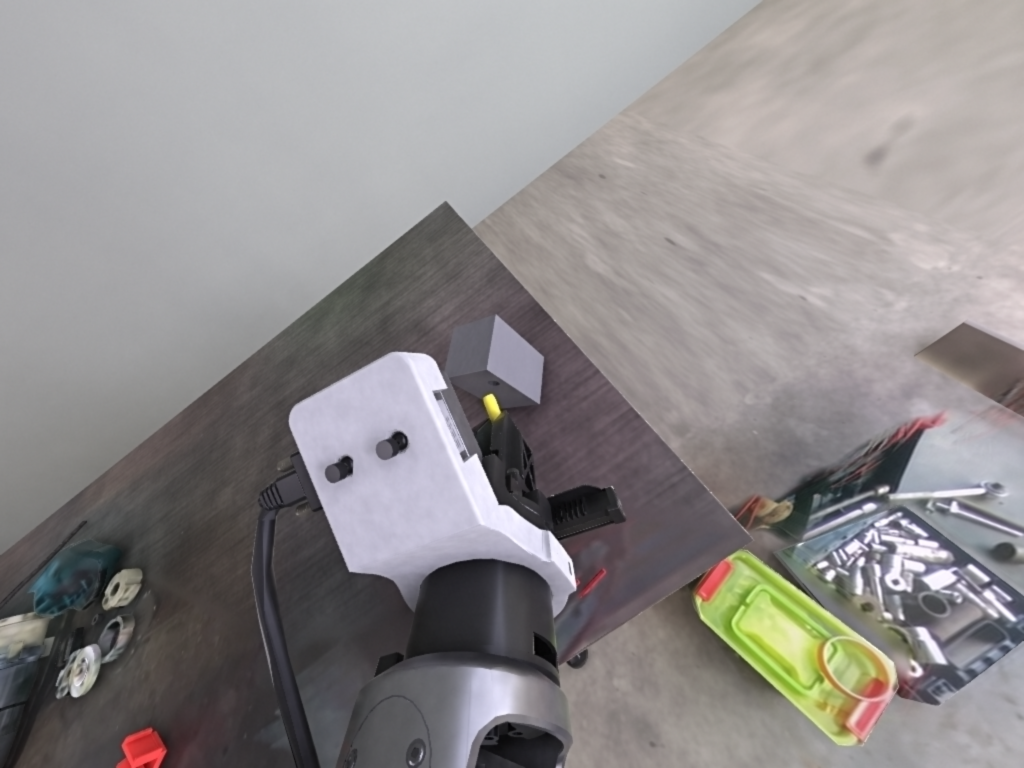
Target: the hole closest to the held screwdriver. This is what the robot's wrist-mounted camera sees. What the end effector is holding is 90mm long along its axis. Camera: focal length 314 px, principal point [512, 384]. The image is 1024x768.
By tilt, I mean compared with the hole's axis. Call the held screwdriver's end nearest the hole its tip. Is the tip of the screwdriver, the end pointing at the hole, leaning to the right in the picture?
No
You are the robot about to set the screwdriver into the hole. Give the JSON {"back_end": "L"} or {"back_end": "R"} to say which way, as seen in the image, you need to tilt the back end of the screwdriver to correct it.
{"back_end": "L"}
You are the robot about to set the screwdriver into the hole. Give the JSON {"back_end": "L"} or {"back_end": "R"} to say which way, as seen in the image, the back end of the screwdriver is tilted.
{"back_end": "R"}
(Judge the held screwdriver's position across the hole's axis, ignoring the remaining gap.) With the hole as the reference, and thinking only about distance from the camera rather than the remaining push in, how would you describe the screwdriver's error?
Closer to the camera than the target
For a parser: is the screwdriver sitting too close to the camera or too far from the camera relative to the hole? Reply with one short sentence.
It is too close to the camera.
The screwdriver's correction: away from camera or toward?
Away from the camera.
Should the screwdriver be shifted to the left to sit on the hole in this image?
No
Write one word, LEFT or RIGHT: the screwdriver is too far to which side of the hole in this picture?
LEFT
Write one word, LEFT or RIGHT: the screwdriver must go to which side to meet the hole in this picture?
RIGHT
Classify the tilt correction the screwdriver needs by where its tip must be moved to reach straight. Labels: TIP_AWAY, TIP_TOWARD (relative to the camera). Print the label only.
TIP_AWAY
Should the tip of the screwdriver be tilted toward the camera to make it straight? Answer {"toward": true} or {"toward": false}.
{"toward": false}
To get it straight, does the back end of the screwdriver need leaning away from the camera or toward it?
Toward the camera
